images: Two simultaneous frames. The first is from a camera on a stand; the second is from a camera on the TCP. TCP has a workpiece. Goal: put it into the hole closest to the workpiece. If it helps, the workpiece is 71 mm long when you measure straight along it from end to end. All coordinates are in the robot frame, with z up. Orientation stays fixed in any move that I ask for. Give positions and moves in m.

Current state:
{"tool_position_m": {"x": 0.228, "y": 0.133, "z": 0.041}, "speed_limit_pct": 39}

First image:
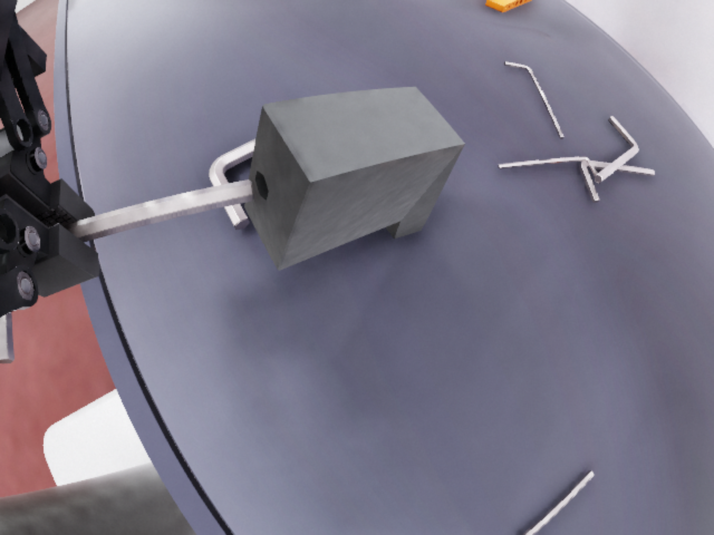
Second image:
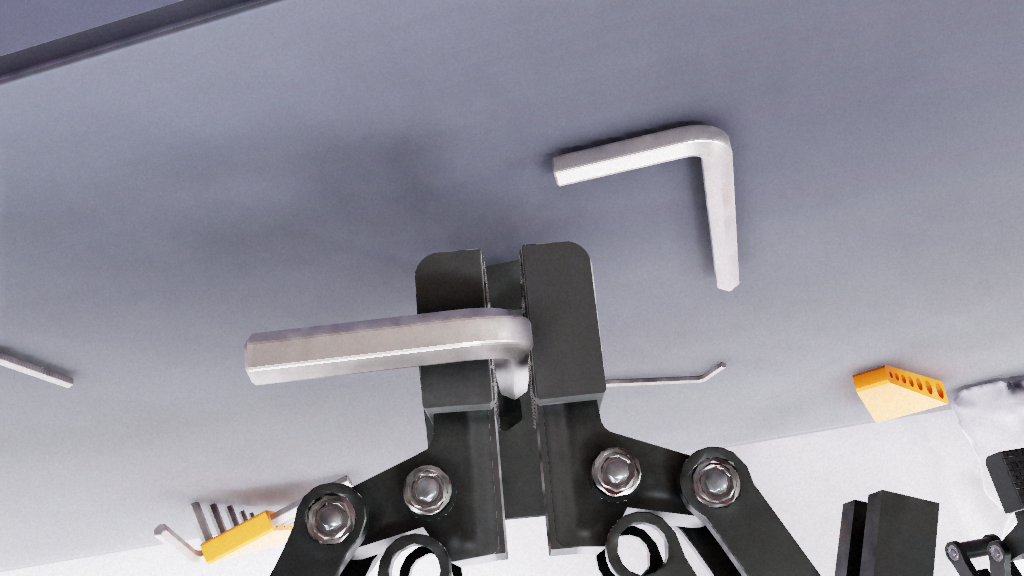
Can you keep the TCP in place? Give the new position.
{"x": 0.228, "y": 0.133, "z": 0.041}
